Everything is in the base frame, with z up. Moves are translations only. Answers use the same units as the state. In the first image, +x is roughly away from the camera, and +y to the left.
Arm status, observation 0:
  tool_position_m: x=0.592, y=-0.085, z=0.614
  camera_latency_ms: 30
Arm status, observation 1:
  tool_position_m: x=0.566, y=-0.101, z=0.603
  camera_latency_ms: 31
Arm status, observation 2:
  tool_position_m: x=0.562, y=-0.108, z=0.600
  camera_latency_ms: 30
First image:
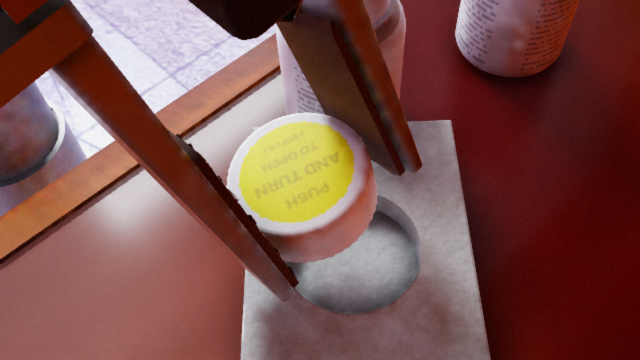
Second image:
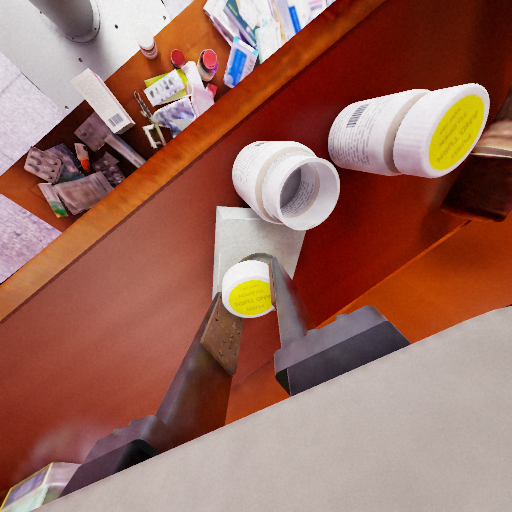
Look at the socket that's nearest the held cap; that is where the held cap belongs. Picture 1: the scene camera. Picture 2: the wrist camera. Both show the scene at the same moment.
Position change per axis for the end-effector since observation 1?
x=-0.004, y=-0.007, z=-0.003
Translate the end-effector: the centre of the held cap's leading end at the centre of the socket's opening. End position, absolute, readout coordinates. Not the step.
x=0.556, y=-0.119, z=0.583
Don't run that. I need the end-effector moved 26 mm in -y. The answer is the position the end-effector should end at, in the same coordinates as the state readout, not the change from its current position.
x=0.562, y=-0.134, z=0.600
